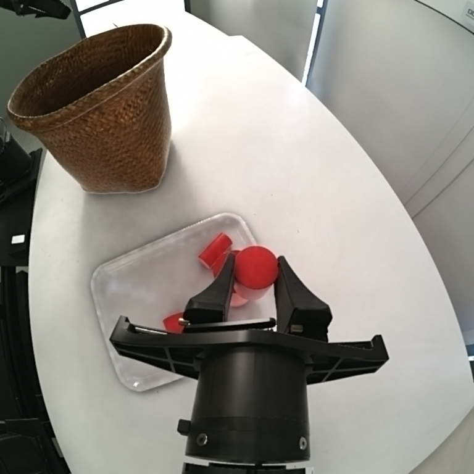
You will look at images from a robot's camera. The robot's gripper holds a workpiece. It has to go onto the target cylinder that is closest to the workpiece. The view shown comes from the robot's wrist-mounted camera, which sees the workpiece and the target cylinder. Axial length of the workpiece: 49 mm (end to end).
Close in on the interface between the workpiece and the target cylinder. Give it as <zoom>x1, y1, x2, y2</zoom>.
<zoom>190, 190, 330, 330</zoom>
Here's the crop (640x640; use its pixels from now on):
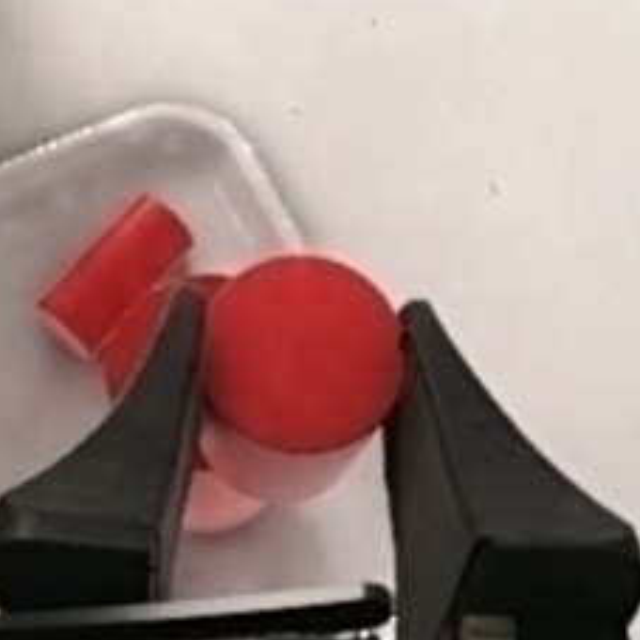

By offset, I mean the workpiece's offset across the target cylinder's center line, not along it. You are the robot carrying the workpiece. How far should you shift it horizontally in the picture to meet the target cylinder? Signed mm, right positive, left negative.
-17 mm

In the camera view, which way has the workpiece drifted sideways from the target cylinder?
To the right

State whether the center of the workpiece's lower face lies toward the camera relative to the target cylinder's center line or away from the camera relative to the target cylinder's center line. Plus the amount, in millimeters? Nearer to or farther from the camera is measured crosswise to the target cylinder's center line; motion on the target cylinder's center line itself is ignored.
toward, 10 mm

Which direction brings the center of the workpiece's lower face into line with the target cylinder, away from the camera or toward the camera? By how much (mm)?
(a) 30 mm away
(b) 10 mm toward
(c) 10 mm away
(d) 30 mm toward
c

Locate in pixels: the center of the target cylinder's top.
[209, 369]

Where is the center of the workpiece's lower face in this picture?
[280, 421]

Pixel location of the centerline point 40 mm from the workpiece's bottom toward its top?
[298, 366]

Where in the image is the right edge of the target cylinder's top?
[312, 386]

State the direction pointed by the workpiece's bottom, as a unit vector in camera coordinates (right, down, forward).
[-0.02, 0.42, 0.91]

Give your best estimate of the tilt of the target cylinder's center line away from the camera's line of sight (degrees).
17°

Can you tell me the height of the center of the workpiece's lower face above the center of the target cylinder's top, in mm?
4 mm

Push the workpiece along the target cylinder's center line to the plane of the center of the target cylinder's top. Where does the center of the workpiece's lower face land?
[279, 427]
